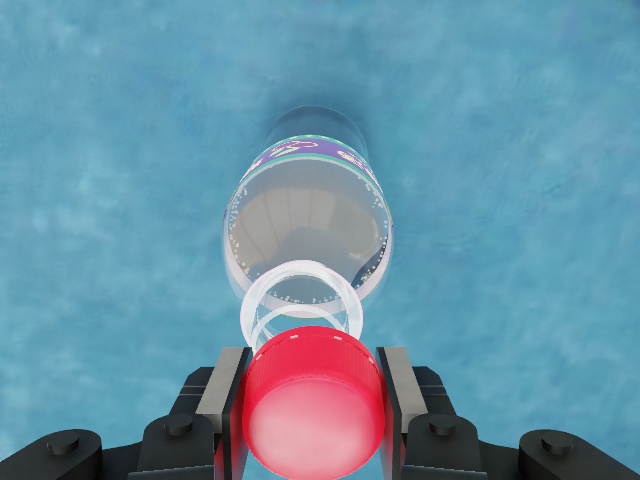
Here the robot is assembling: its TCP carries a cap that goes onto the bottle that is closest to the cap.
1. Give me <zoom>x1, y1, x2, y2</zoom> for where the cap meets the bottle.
<zoom>220, 220, 460, 460</zoom>
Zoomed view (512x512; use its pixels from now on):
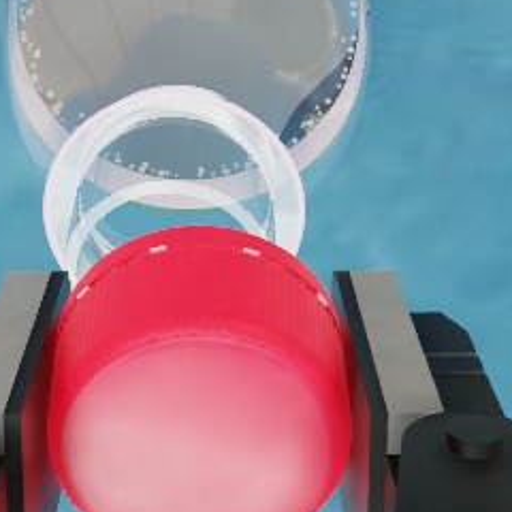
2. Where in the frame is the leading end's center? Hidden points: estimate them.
(199, 347)
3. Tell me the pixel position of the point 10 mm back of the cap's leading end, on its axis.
(199, 406)
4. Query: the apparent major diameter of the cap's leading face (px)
283
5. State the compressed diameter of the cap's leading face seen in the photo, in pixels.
234
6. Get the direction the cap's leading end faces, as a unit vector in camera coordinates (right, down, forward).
[-0.01, -0.40, 0.92]
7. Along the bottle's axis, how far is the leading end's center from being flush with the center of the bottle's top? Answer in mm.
11 mm
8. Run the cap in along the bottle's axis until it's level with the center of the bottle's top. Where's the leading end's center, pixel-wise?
(201, 294)
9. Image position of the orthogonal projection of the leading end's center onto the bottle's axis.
(165, 329)
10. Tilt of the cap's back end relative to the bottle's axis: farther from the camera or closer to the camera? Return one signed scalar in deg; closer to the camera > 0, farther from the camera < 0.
-4
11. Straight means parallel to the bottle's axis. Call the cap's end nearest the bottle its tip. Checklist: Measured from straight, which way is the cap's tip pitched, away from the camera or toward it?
The tip is pitched 4° toward the camera.
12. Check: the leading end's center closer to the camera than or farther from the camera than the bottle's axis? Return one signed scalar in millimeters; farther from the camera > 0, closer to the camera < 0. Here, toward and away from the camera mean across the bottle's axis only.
2
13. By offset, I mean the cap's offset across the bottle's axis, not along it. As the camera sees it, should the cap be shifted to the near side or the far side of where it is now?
the near side
